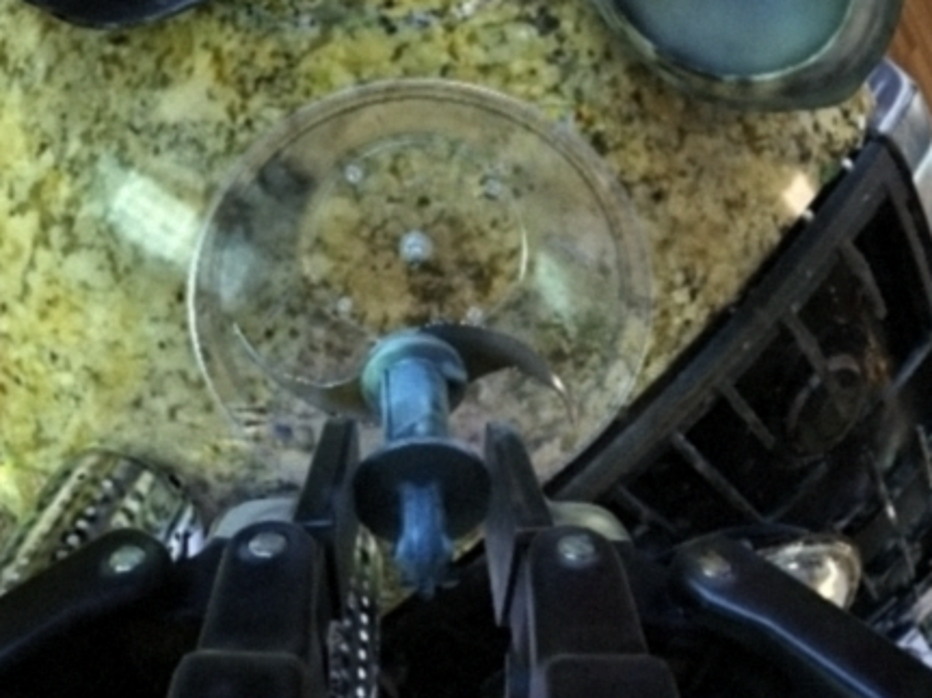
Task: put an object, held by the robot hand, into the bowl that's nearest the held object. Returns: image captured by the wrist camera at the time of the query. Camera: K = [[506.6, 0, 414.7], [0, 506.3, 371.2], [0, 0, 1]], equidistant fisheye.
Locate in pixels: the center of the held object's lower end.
[413, 367]
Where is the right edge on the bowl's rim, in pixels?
[642, 318]
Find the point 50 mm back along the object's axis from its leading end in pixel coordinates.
[414, 482]
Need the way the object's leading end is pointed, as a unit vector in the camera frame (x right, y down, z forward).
[0.00, -0.47, 0.88]
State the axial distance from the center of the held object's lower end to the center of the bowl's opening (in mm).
1 mm
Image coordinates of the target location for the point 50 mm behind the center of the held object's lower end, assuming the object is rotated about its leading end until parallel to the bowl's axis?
[419, 481]
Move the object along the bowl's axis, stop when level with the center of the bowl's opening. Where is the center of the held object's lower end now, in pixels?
[413, 366]
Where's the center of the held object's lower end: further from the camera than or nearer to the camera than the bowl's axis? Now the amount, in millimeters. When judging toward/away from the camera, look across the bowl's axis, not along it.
Further, 11 mm
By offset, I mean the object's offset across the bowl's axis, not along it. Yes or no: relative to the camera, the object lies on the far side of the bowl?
Yes
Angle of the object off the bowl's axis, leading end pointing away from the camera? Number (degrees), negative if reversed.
0
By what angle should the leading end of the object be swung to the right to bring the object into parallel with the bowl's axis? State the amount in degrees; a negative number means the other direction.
-1
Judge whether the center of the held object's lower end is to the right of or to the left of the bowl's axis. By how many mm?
Left, 3 mm
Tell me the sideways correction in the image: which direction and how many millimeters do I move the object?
Right, 3 mm
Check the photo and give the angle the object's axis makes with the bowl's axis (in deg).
1°
